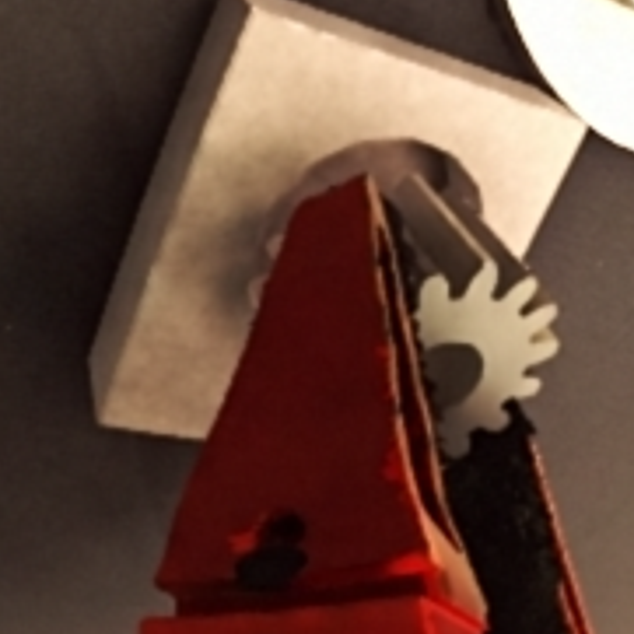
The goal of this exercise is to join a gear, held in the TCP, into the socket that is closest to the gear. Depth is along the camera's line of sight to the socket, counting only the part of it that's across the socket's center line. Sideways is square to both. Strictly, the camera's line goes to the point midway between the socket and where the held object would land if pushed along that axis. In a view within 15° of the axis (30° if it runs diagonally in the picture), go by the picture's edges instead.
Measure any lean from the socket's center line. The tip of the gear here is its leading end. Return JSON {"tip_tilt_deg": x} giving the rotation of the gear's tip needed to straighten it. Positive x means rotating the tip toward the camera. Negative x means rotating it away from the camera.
{"tip_tilt_deg": -4}
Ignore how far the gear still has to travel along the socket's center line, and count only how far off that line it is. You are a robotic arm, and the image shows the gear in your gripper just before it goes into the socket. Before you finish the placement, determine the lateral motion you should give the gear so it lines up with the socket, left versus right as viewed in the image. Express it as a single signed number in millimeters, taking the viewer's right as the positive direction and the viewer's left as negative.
+3.6 mm
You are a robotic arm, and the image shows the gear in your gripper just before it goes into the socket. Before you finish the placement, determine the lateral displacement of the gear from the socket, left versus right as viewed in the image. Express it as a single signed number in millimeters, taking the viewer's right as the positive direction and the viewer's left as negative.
-3.6 mm
